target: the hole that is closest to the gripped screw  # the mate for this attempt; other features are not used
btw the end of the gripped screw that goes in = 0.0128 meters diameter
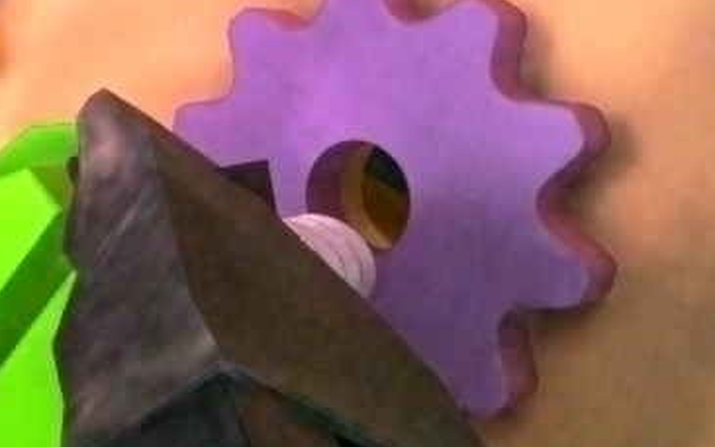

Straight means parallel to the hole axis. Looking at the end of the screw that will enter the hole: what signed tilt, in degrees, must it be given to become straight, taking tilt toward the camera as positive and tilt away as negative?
3°

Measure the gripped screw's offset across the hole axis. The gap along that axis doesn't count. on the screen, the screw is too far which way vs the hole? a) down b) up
a

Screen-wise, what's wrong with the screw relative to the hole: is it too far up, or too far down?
It's too far down on the screen.

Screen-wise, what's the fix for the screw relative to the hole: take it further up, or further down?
Take it further up on the screen.

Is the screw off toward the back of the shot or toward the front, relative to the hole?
Toward the back

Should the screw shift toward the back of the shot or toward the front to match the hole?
Toward the front

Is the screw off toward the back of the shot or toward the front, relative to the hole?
Toward the back
